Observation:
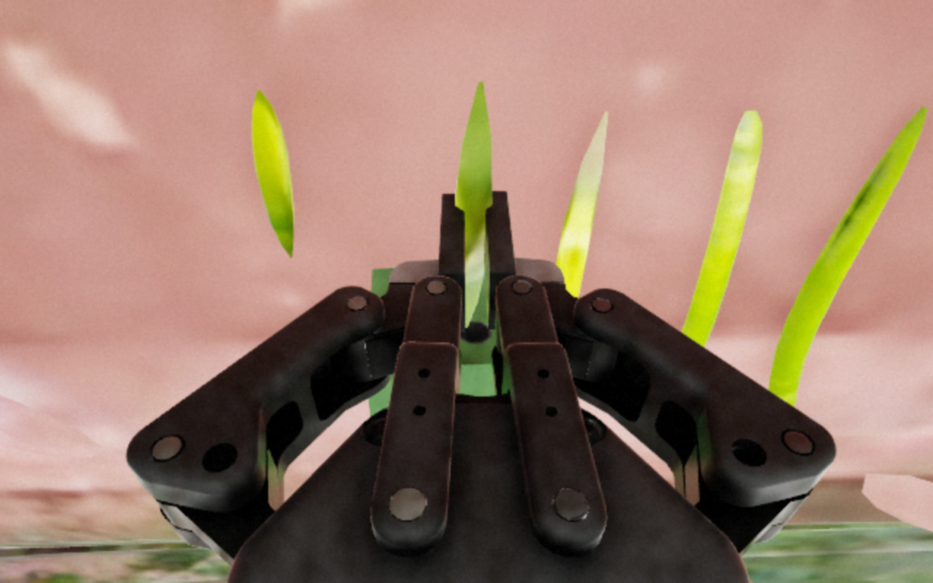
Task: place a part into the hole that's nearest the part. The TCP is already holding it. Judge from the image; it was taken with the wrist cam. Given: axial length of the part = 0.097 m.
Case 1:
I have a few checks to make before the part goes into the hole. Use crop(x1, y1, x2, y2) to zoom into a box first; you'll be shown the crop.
crop(400, 200, 550, 350)
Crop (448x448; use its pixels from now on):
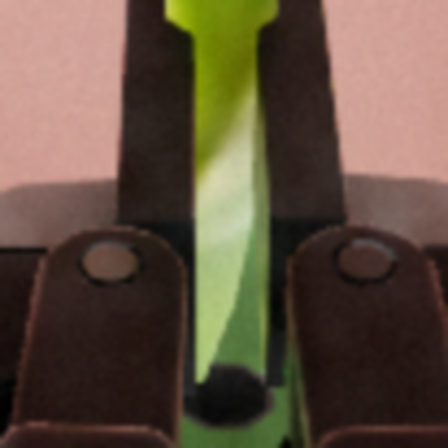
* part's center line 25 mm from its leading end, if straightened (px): (203, 212)
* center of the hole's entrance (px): (222, 395)
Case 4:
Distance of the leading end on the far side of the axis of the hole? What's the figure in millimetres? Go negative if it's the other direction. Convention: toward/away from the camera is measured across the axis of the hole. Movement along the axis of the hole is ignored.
0.3
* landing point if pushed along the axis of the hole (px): (197, 392)
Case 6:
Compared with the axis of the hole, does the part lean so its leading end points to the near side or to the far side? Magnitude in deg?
13° to the far side
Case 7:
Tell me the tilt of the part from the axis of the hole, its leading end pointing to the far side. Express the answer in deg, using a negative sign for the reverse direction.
13
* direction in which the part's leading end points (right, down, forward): [-0.03, 0.65, 0.76]
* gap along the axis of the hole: 1.9 mm
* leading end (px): (198, 380)
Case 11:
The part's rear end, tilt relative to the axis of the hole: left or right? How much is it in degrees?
1° right
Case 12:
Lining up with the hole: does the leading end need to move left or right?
right
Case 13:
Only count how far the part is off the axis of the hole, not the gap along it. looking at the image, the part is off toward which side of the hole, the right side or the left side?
the left side
